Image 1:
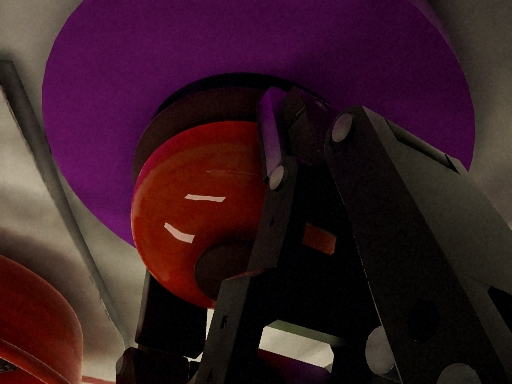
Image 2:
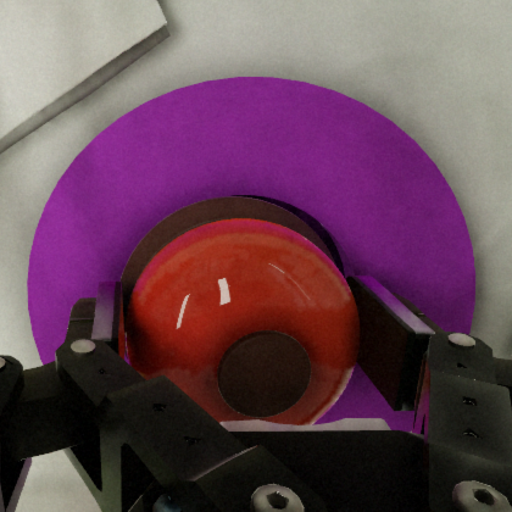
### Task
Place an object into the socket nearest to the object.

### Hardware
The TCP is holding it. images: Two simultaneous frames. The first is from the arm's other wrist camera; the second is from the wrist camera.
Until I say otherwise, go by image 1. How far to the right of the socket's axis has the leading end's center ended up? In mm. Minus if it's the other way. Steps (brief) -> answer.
Leading end at (239, 182), socket at (250, 167)
Gap along the axis ≈ 4.1 mm
Pushed straight in, it lands at (240, 174)
Its miss has a component of 8.6 px left
Scale that way ≈ 2.9 px/mm
Offset = 8.6 / 2.9 = 3.0 mm
Answer: -3.0

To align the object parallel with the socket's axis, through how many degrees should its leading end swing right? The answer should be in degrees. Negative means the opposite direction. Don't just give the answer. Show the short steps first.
Leading end at (239, 182)
30 mm back along its center line: (234, 242)
If it were straight, that would be at (225, 250)
The difference has a component of 7.3 px right
At about 3.4 px/mm, that's 7.3 / 3.4 = 2.1 mm
Its rear end leans asin(2.1 / 30) = 4° that way, so its leading end points left
Answer: +4

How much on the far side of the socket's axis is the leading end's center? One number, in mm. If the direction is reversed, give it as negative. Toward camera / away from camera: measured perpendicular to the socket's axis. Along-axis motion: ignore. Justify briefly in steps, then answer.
Image 1: leading end at (239, 182), socket at (250, 167)
Image 2: leading end at (226, 307), socket at (240, 307)
Let g be the gap along the axis, d the offset away from image 1's camera, and s the offset to the right in image 1
s ≈ -3.0 mm
In image 1 it looks 5.7 mm out along the axis: 0.66 g + 0.75 d + 0.01 s = 5.7
In image 2 it looks -4.4 mm across the axis (right is positive): -0.98 d + 0.17 s = -4.4
Solving: g = 4.2 mm, d = 4.0 mm
Answer: +4.0

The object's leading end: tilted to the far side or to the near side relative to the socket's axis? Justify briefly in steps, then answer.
If it were straight, the object would be seen about 44° from end-on
It's seen about 36° from end-on
Its rear end leans 44 - 36 = 8° to the near side, so its leading end points to the far side
Answer: far side
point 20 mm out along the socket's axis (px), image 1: (243, 209)
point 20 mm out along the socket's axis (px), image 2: (245, 331)
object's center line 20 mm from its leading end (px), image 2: (240, 333)
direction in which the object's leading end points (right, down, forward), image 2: [-0.04, -0.26, 0.97]
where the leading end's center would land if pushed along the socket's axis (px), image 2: (225, 303)
